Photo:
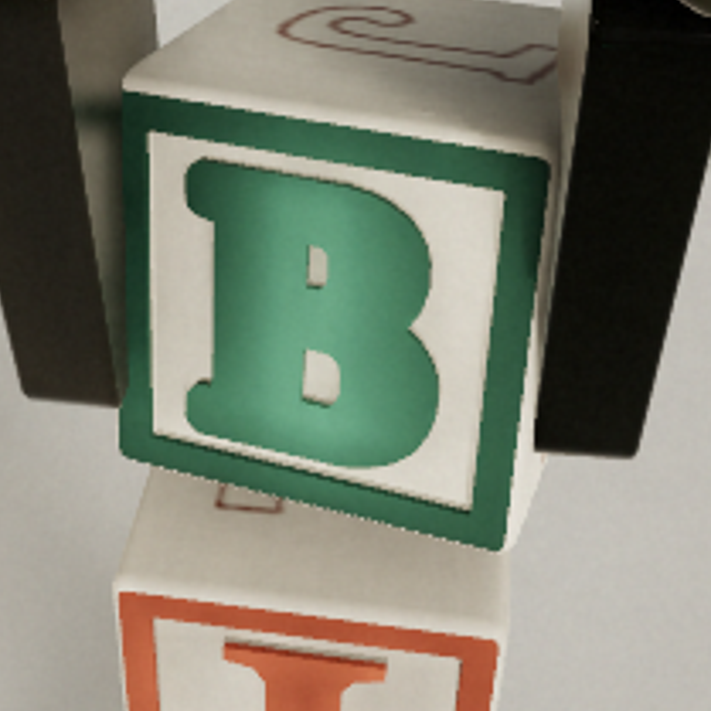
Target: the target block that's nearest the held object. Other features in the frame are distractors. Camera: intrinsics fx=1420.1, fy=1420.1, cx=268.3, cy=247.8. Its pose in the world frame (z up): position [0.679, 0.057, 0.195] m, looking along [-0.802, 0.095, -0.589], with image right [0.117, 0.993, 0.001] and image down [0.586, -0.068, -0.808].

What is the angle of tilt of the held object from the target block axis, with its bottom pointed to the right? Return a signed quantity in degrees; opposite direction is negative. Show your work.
Bottom at x=366, y=405
30 mm back along its center line: x=389, y=46
If it were straight, that would be at x=385, y=76
The difference has a component of 4.1 px to the right
At about 14.5 px/mm, that's 4.1 / 14.5 = 0.3 mm
Its tail end leans asin(0.3 / 30) = 1° that way, so its bottom points to the left
So: -1
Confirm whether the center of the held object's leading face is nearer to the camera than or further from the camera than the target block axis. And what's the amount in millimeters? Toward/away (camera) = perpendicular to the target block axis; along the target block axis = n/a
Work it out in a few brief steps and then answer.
Bottom at x=366, y=405, target block at x=331, y=466
Gap along the axis ≈ 6.8 mm
Pushed straight on, it lands at x=363, y=466
Its miss has a component of 2.6 px further from the camera
Scale that way ≈ 8.6 px/mm
Offset = 2.6 / 8.6 = 0.3 mm
So: 0.3 mm further
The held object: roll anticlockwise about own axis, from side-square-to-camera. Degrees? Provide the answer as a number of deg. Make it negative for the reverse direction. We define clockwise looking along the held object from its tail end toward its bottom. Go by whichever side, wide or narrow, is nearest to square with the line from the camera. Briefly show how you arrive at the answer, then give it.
Across its bottom, its midline runs from x=193, y=366 to x=554, y=448
Square to the camera, that would run from x=179, y=391 to x=557, y=419
So it's rolled about 16° clockwise
So: -16
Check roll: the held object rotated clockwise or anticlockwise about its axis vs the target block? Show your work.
Across its bottom, its midline runs from x=193, y=366 to x=554, y=448
Matched to the target block, that would run from x=181, y=385 to x=558, y=426
So it's rolled about 12° clockwise
So: Clockwise
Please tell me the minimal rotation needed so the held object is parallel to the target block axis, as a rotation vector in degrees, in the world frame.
[2, 10, 0]
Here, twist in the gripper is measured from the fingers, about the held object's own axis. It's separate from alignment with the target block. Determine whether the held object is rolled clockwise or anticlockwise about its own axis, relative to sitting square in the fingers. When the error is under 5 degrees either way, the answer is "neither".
Clockwise
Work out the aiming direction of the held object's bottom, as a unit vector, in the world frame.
[0.17, -0.04, -0.99]
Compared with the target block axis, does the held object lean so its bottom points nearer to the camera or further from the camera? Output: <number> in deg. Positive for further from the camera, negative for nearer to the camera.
-10
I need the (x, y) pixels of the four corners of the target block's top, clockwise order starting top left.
x=190, y=331, x=519, y=366, x=510, y=639, x=106, y=586
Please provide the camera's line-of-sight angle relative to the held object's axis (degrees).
58
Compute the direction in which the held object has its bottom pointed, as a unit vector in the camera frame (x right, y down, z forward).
[-0.02, 0.90, 0.44]
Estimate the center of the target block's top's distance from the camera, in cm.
11.9 cm
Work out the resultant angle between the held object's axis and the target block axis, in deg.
10
